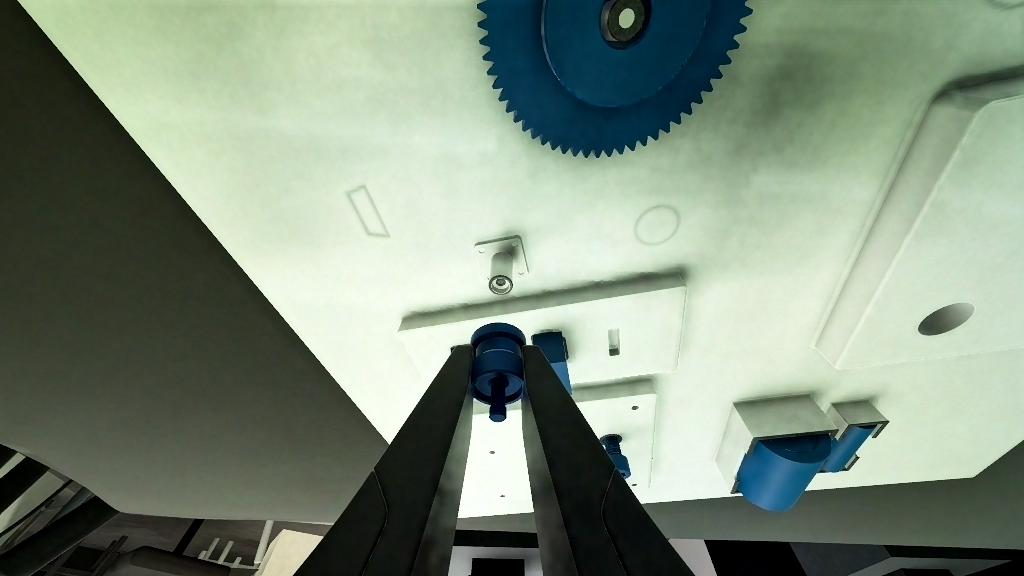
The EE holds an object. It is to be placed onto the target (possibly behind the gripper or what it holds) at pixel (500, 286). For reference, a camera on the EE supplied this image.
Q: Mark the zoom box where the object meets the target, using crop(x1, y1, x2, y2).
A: crop(380, 230, 610, 460)
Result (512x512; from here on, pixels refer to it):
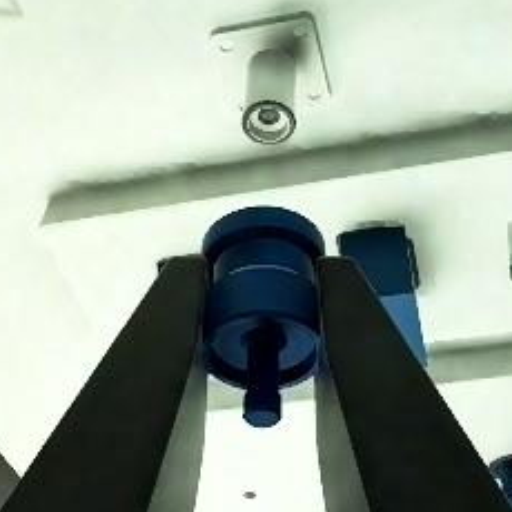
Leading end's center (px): (263, 247)
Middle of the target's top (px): (268, 124)
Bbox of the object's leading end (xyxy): [201, 202, 325, 287]
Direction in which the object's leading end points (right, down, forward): [-0.02, -0.61, 0.79]
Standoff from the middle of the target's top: 29.0 mm
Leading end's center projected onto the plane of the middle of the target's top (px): (270, 107)
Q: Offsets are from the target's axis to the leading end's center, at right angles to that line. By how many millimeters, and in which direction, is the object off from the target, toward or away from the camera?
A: 3.4 mm toward the camera
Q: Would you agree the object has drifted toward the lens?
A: Yes
